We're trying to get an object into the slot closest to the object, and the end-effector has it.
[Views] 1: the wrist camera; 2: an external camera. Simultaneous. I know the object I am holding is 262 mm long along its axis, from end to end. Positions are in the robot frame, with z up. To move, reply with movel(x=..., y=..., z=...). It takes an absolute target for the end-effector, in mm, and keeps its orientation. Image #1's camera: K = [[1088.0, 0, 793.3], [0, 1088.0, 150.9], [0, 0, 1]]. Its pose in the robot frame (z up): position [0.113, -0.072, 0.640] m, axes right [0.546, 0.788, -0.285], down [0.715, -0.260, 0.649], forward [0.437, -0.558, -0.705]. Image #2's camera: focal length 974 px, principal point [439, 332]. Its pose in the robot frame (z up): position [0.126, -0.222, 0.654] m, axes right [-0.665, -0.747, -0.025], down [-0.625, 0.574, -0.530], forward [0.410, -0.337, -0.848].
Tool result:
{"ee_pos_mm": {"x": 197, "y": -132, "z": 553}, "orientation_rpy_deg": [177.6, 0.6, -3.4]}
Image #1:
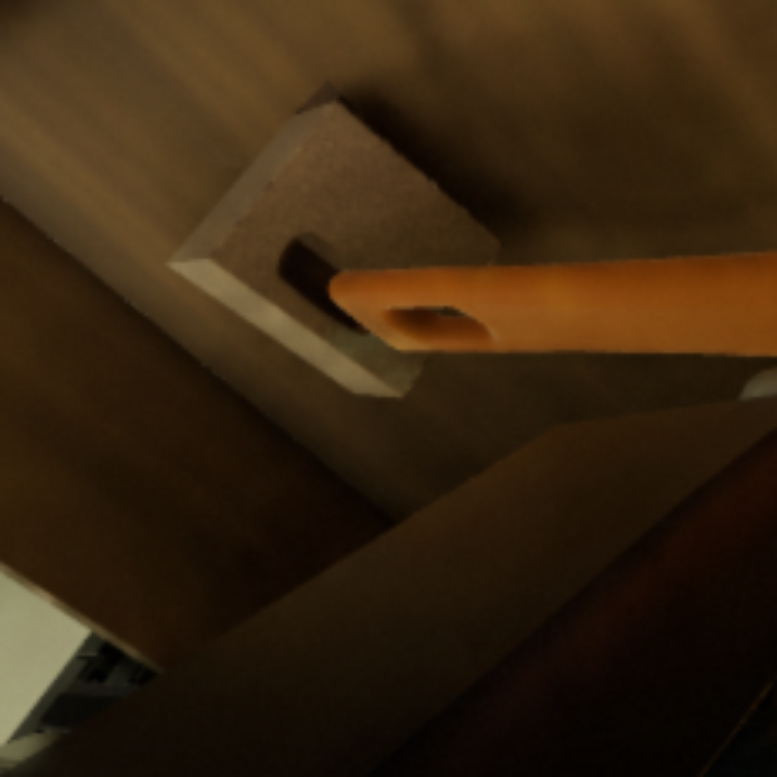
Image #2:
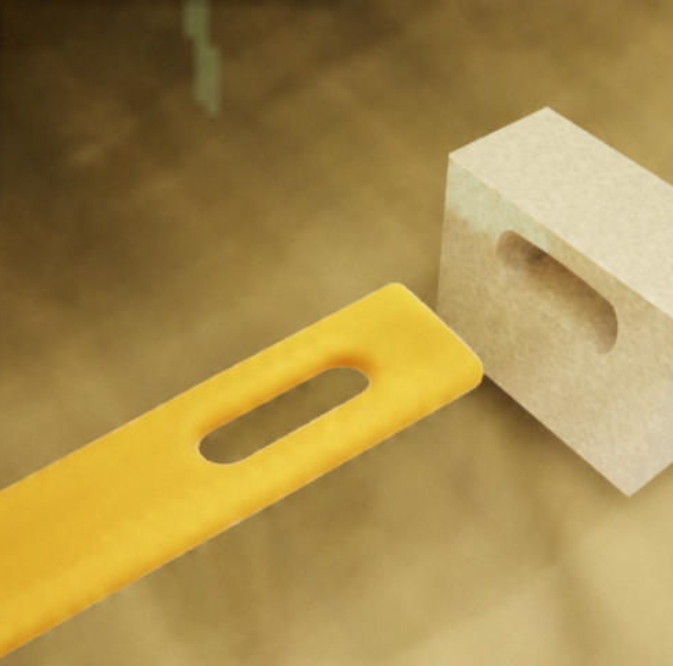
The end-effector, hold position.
movel(x=197, y=-132, z=553)
